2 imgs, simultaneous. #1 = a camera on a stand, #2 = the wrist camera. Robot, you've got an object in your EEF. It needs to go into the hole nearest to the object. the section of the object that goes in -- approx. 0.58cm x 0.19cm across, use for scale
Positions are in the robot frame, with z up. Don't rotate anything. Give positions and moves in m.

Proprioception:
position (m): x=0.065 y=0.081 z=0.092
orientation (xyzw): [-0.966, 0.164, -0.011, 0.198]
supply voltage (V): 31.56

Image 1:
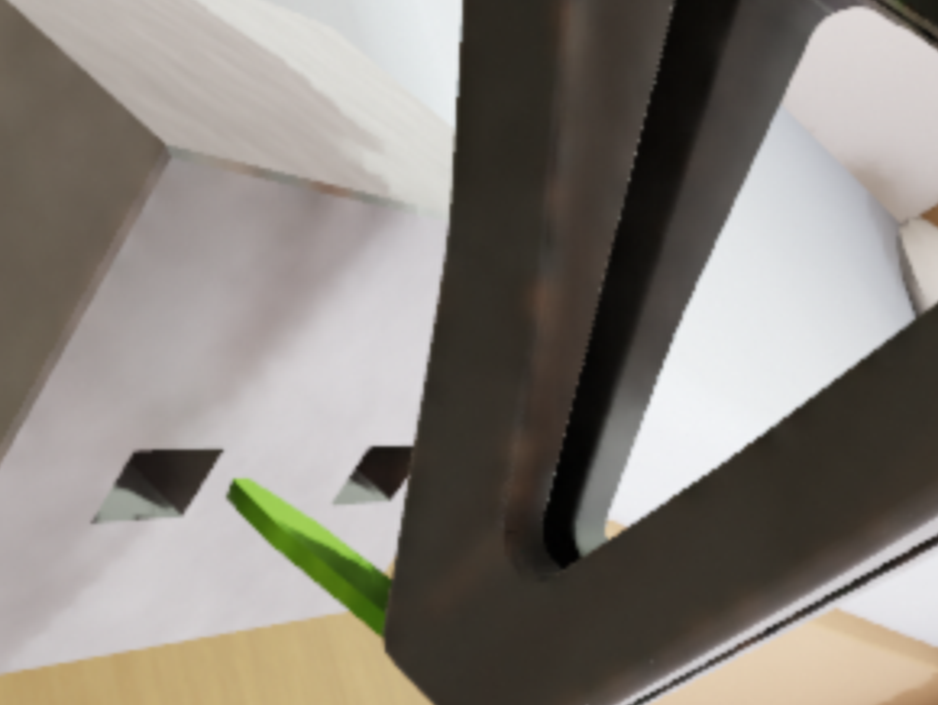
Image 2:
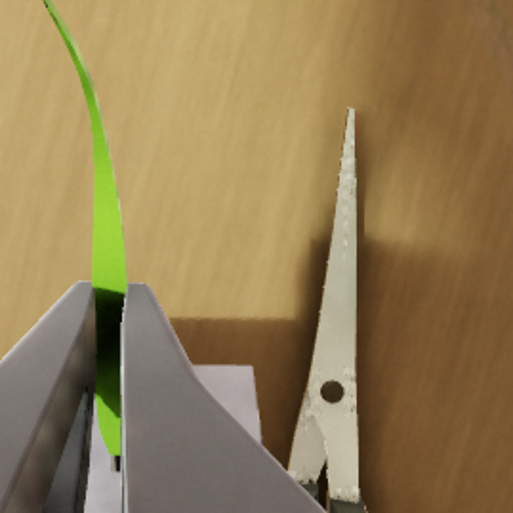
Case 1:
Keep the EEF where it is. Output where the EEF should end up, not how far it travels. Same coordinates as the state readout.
x=0.065 y=0.081 z=0.092
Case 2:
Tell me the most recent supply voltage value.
31.56 V
